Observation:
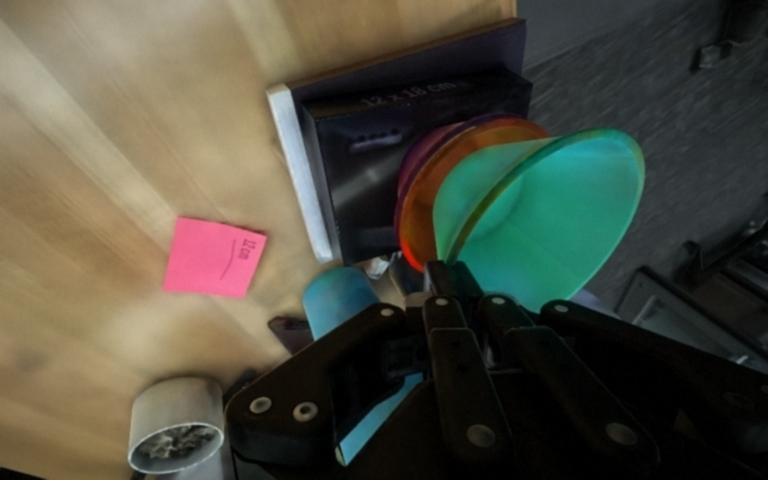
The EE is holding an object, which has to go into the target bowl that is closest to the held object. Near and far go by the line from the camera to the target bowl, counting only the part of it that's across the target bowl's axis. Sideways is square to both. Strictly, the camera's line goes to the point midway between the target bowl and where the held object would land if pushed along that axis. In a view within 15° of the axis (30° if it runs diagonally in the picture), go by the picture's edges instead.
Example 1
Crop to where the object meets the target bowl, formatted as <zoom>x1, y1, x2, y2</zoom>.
<zoom>220, 10, 660, 450</zoom>
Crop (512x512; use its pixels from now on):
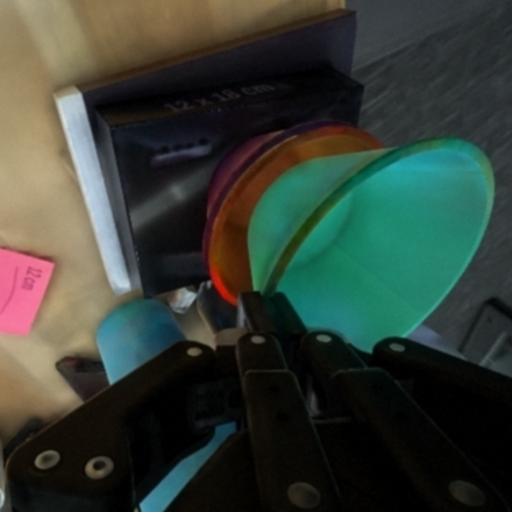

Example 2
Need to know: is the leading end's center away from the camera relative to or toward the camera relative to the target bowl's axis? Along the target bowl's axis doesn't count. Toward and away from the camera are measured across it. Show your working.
Leading end at (299, 216), target bowl at (305, 231)
Gap along the axis ≈ 12.6 mm
Pushed straight in, it lands at (286, 204)
Its miss has a component of 32.3 px toward the camera
Scale that way ≈ 1.22 px/mm
Offset = 32.3 / 1.22 = 26.5 mm
Final answer: Toward
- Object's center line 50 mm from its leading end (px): (370, 271)
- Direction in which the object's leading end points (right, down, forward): [-0.42, -0.55, 0.72]
